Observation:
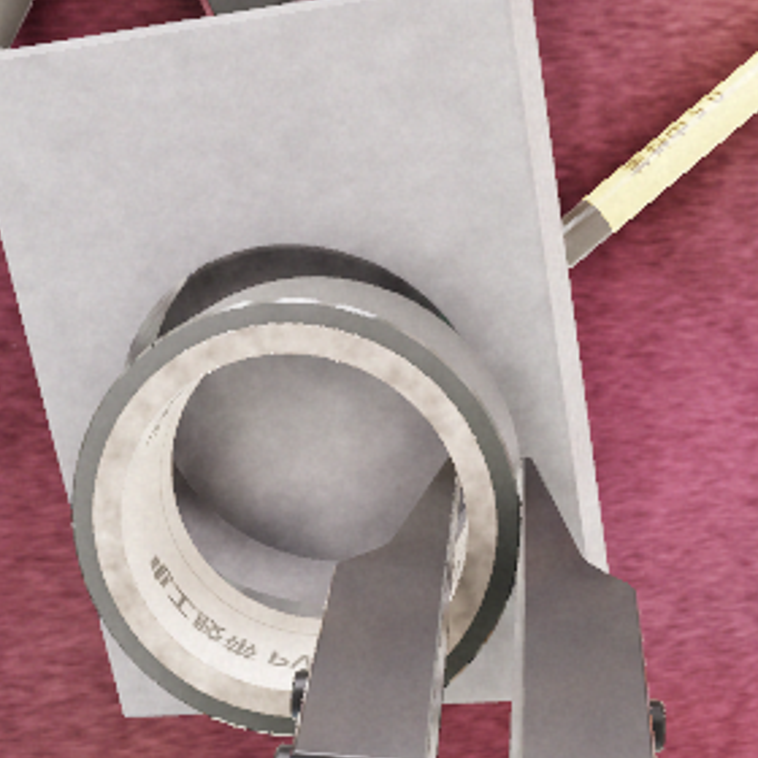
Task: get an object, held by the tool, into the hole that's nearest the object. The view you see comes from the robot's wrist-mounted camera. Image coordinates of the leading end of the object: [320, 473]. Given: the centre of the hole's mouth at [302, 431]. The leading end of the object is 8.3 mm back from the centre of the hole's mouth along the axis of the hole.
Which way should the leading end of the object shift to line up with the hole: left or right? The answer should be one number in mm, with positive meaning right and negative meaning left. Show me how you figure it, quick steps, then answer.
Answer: Leading end at [320, 473], hole at [302, 431]
Gap along the axis ≈ 8.3 mm
Pushed straight in, it lands at [334, 450]
Its miss has a component of 31.9 px right
Scale that way ≈ 6.49 px/mm
Offset = 31.9 / 6.49 = 4.9 mm
Final answer: -4.9
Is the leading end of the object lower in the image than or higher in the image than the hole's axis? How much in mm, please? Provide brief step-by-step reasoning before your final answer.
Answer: Leading end at [320, 473], hole at [302, 431]
Gap along the axis ≈ 8.3 mm
Pushed straight in, it lands at [334, 450]
Its miss has a component of 17.1 px down in the image
Scale that way ≈ 6.16 px/mm
Offset = 17.1 / 6.16 = 2.8 mm
Final answer: 2.8 mm lower
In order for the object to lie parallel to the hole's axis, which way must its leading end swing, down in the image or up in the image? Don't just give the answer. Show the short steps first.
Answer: Leading end at [320, 473]
20 mm back along its center line: [295, 520]
If it were straight, that would be at [282, 540]
The difference has a component of 20.2 px up in the image
At about 7.13 px/mm, that's 20.2 / 7.13 = 2.8 mm
Its back end leans asin(2.8 / 20) = 8° that way, so its leading end points down in the image
Final answer: up
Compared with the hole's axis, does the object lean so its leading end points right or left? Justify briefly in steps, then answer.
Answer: Leading end at [320, 473]
20 mm back along its center line: [295, 520]
If it were straight, that would be at [282, 540]
The difference has a component of 13.2 px right
At about 7.66 px/mm, that's 13.2 / 7.66 = 1.7 mm
Its back end leans asin(1.7 / 20) = 5° that way, so its leading end points left
Final answer: left
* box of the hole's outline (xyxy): [119, 245, 493, 601]
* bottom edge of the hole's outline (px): [307, 602]
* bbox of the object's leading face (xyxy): [127, 276, 520, 662]
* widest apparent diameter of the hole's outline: 385 px
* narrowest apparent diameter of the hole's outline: 345 px
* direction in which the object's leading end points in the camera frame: [0.07, -0.13, 0.99]
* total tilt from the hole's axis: 10 deg
